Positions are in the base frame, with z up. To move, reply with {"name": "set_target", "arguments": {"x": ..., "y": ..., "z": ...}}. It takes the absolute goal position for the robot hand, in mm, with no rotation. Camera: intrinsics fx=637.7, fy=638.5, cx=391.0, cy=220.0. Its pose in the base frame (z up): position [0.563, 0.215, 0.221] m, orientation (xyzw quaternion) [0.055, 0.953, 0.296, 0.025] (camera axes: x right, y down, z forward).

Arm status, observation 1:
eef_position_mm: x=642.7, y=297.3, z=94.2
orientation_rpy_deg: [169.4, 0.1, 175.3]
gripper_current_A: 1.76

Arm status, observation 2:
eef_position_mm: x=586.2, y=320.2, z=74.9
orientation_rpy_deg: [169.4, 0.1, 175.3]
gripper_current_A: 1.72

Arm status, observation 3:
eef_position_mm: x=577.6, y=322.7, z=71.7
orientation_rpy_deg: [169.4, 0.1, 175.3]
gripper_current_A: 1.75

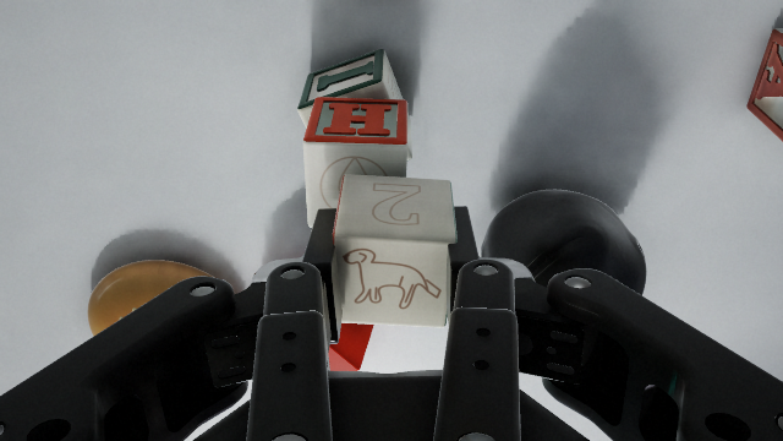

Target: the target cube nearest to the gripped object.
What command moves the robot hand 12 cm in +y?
{"name": "set_target", "arguments": {"x": 577.6, "y": 442.7, "z": 71.7}}
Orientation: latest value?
[169.4, 0.1, 175.3]
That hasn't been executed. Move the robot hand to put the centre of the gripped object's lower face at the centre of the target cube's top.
{"name": "set_target", "arguments": {"x": 588.1, "y": 313.2, "z": 67.9}}
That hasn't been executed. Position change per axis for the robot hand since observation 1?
x=-65.1, y=25.4, z=-22.5
